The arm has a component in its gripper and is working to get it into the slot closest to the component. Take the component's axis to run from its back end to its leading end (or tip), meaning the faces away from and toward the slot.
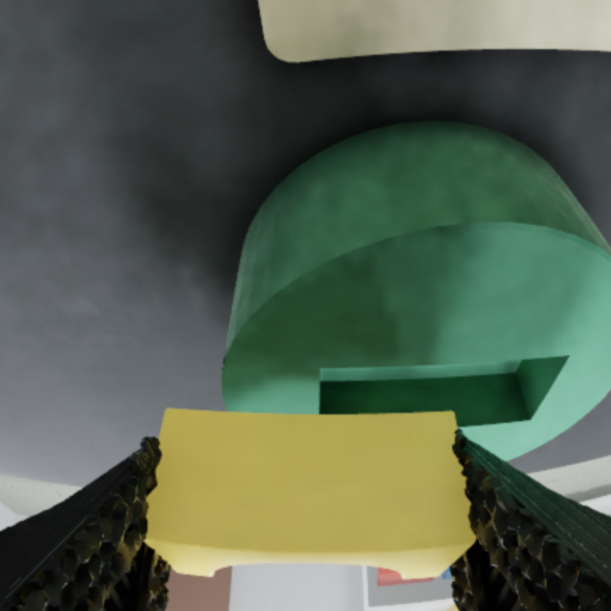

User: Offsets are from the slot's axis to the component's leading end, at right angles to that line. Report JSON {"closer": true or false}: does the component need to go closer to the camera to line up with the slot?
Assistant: {"closer": false}
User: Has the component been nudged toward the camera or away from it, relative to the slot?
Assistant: Toward it
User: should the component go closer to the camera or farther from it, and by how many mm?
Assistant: farther from the camera, 7.8 mm
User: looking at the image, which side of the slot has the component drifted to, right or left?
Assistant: left
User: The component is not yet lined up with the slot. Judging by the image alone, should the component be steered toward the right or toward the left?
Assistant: Toward the right
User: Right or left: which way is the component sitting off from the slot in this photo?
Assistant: left
